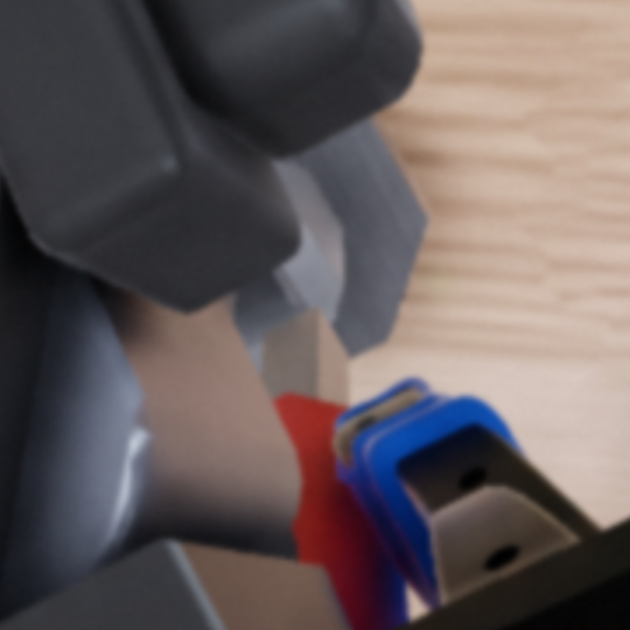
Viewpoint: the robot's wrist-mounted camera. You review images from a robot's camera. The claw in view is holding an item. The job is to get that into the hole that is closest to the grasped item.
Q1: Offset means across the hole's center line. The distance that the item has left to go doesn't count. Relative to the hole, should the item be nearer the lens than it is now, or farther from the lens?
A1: Farther
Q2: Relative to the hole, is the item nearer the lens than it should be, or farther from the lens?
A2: Nearer
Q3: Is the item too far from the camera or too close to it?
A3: Too close to the camera, by 3 mm.
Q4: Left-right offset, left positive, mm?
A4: -8 mm
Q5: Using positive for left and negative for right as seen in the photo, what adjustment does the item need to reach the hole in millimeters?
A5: +8 mm
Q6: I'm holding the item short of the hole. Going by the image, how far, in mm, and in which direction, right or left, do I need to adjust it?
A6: 8 mm, left
